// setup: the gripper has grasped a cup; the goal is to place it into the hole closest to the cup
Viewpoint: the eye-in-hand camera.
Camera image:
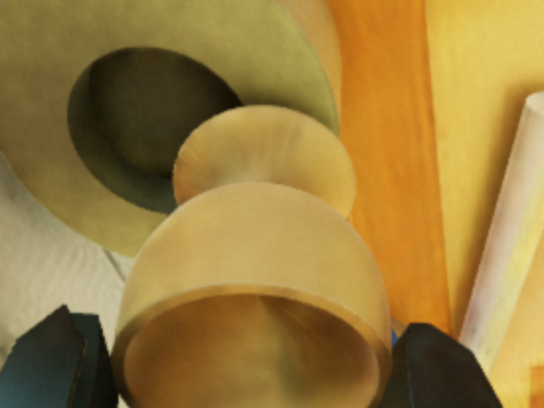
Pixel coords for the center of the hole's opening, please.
(161, 140)
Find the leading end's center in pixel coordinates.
(265, 185)
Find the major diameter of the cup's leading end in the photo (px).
179
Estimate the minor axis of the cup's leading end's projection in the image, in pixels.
149
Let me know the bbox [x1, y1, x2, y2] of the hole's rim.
[67, 47, 254, 214]
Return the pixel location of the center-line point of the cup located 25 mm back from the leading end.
(260, 253)
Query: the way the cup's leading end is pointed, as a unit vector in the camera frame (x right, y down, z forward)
[0.00, -0.68, 0.73]
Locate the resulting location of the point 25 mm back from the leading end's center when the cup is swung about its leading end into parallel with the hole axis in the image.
(252, 254)
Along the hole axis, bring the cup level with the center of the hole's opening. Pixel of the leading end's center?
(266, 178)
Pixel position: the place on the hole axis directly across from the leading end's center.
(158, 146)
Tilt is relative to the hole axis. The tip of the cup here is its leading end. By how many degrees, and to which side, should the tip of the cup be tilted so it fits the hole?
4° to the right
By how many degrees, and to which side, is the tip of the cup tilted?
4° to the left
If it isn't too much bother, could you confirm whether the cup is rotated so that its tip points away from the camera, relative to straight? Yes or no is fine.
Yes
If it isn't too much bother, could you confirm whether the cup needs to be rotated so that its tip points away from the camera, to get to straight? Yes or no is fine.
No
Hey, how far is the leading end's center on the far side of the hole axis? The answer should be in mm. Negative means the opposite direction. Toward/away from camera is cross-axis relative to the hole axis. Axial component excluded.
1
